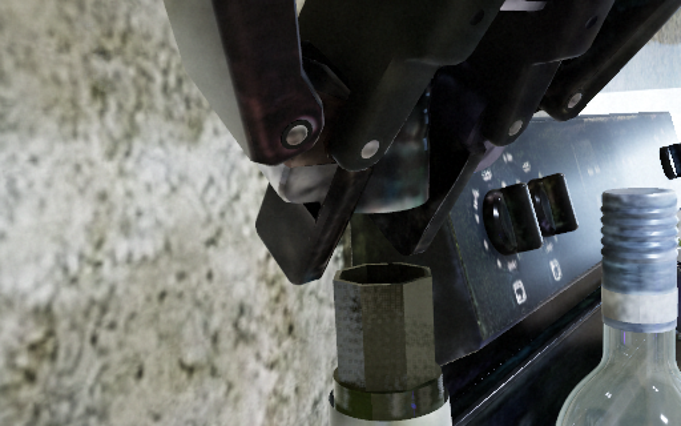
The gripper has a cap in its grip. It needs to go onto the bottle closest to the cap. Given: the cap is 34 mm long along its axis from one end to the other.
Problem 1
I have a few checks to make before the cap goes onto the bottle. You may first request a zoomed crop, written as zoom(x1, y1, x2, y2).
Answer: zoom(190, 60, 450, 320)
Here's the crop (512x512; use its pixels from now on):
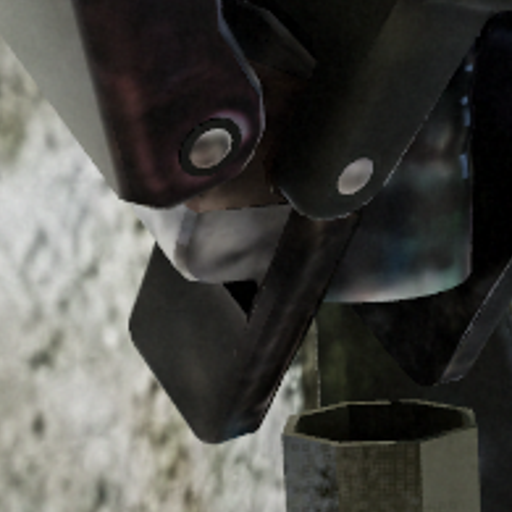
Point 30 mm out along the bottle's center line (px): [367, 182]

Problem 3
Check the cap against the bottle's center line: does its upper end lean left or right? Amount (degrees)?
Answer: Right, 3°

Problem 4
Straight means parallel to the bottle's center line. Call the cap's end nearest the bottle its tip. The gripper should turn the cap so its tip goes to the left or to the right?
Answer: So the tip goes to the right.
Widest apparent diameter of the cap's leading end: 253 px
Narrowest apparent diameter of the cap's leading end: 64 px
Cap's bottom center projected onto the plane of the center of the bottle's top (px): [351, 426]
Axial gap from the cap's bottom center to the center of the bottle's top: 19.9 mm

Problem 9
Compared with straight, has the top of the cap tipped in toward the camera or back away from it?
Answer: It has tipped 9 degrees in toward the camera.
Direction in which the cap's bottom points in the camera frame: [0.00, 0.96, 0.28]

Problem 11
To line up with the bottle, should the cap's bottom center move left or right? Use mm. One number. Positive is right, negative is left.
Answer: 3.4
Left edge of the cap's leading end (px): [217, 267]
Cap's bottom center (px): [343, 267]
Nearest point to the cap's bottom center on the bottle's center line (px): [371, 264]
